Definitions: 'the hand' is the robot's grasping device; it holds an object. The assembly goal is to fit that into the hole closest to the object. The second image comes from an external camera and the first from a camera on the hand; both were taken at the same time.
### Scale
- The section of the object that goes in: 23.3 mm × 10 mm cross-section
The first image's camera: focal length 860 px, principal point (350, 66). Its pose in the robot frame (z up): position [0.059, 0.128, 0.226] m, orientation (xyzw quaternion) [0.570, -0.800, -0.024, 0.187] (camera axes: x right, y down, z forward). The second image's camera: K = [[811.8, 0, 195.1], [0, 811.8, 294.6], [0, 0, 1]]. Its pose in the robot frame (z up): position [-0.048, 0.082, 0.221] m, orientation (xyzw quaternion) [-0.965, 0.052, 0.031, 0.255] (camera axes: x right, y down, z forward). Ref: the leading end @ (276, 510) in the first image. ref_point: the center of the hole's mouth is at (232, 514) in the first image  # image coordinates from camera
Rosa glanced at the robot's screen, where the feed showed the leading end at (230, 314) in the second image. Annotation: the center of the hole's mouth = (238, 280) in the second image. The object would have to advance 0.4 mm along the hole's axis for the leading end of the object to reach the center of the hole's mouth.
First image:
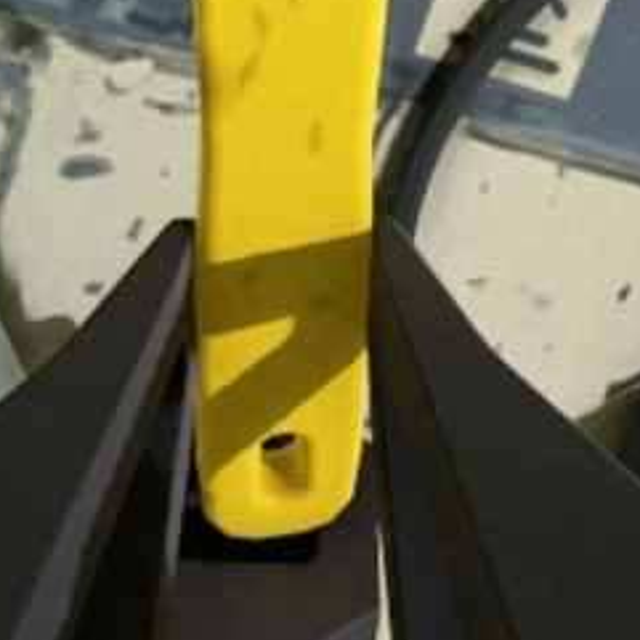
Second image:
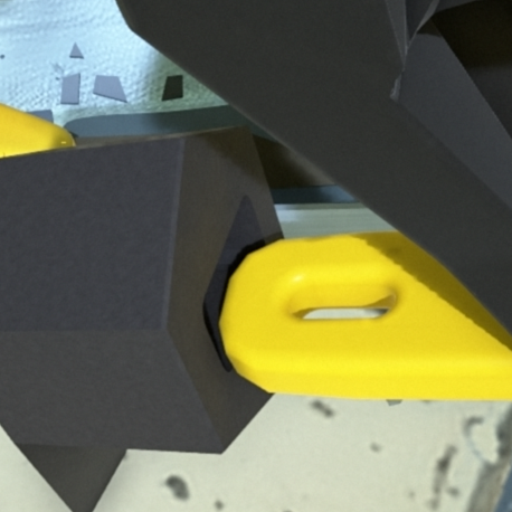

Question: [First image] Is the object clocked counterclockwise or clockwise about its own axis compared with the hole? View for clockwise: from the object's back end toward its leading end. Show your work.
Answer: Across its leading end, its midline runs from (230, 517) to (322, 503)
Matched to the hole, that would run from (230, 508) to (322, 512)
So it's rolled about 11° counterclockwise
Final answer: Counterclockwise
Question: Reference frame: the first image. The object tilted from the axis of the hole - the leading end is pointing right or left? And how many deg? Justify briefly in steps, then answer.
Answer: Leading end at (276, 510)
50 mm back along its center line: (282, 285)
If it were straight, that would be at (281, 288)
The difference has a component of 1.1 px right
At about 7.76 px/mm, that's 1.1 / 7.76 = 0.1 mm
Its back end leans asin(0.1 / 50) = 0° that way
Final answer: 0 degrees
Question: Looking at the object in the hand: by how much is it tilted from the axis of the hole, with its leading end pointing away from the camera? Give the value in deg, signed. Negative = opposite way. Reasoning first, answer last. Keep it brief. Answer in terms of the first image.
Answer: If it were straight, the object would be seen about 31° from end-on
It's seen about 31° from end-on
Its back end leans 31 - 31 = 0°
Final answer: 0
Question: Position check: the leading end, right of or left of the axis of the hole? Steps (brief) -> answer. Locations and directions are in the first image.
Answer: Leading end at (276, 510), hole at (232, 514)
Gap along the axis ≈ 0.4 mm
Pushed straight in, it lands at (276, 512)
Its miss has a component of 44.1 px right
Scale that way ≈ 6.32 px/mm
Offset = 44.1 / 6.32 = 7.0 mm
Final answer: Right
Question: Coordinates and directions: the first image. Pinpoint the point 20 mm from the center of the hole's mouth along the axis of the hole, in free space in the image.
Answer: (230, 436)
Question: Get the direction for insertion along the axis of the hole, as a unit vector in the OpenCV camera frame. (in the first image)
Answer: [-0.06, 0.85, 0.53]
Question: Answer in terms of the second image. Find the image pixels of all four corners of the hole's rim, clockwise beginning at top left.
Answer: (246, 186), (269, 256), (229, 381), (198, 311)
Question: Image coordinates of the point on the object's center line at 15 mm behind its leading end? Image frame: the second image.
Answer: (327, 313)
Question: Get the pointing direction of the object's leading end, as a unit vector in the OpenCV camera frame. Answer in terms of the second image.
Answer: [-0.91, 0.02, 0.41]
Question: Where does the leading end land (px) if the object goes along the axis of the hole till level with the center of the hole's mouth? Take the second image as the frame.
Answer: (228, 314)
